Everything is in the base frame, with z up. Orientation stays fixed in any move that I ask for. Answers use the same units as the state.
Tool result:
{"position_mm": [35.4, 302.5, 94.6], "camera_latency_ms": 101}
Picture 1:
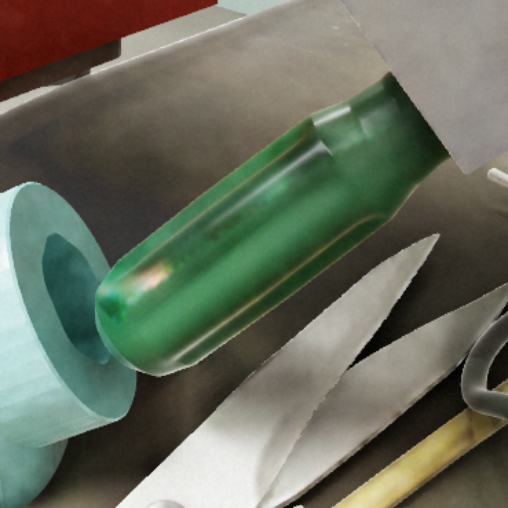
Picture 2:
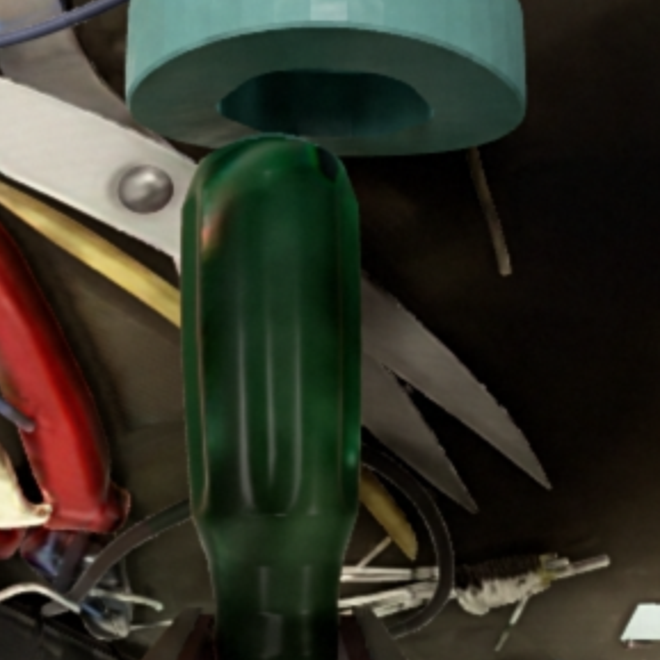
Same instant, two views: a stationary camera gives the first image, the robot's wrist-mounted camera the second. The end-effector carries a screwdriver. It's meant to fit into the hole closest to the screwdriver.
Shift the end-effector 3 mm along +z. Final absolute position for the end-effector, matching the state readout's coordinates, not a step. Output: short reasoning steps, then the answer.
Now at [35.4, 302.5, 94.6]
Move by [0.0, 0.0, 3.0]
x: 35.4 + 0.0 = 35.4
y: 302.5 + 0.0 = 302.5
z: 94.6 + 3.0 = 97.6
=> [35.4, 302.5, 97.6]
